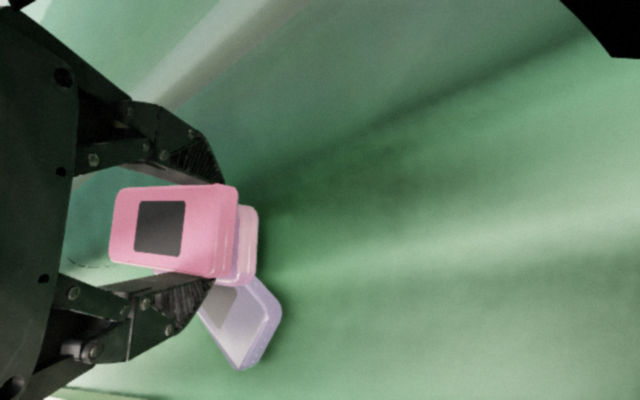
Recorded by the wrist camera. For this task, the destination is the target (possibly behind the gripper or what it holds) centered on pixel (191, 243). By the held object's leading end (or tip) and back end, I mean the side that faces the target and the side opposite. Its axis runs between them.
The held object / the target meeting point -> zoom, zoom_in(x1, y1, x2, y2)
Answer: zoom_in(90, 130, 340, 380)
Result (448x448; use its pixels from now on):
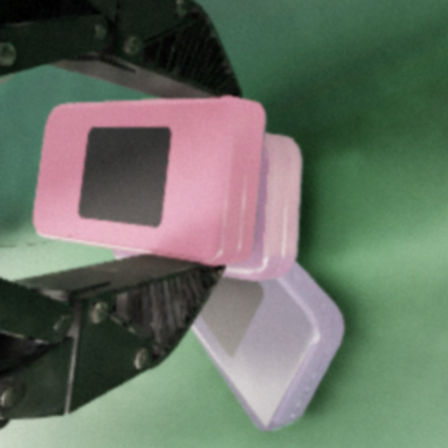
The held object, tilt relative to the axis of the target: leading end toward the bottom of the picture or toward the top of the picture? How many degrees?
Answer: Up, 0.2°
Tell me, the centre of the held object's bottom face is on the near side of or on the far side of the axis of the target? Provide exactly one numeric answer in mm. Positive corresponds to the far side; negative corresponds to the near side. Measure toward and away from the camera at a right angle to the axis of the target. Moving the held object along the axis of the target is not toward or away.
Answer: -8
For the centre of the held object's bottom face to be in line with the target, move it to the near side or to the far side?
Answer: Far side
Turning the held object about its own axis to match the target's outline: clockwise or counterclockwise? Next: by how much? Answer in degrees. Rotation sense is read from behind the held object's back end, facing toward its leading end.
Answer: Counterclockwise, 2.4°
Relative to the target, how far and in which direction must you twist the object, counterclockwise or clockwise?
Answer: Twist it 2.4° counterclockwise.
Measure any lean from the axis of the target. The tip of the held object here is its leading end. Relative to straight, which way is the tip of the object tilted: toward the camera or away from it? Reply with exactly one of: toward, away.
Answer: away
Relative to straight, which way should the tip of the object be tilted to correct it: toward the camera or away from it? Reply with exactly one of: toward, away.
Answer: toward
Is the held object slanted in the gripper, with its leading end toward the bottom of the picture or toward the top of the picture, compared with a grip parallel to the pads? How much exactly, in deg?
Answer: Down, 0.3°
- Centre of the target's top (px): (181, 203)
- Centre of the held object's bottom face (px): (160, 176)
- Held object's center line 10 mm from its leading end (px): (136, 174)
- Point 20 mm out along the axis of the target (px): (132, 202)
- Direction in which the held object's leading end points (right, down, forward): [0.47, 0.13, 0.87]
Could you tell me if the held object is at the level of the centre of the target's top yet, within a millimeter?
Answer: No
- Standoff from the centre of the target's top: 15 mm
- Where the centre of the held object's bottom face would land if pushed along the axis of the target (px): (194, 178)
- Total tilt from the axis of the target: 6.7°
